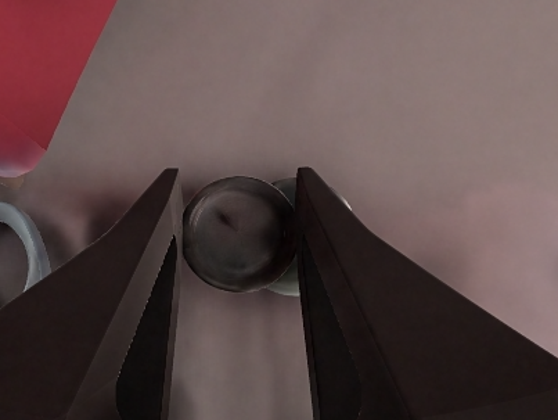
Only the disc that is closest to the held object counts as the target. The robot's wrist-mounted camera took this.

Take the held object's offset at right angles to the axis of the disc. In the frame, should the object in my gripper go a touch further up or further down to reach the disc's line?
up
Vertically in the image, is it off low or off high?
Low
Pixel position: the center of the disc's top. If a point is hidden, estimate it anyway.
(297, 234)
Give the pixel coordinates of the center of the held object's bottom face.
(239, 234)
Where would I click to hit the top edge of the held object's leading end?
(239, 178)
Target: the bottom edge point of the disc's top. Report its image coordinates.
(298, 295)
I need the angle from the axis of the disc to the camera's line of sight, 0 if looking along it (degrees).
9°
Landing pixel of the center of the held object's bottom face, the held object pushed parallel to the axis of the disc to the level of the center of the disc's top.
(242, 240)
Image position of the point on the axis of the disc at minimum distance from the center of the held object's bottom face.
(298, 228)
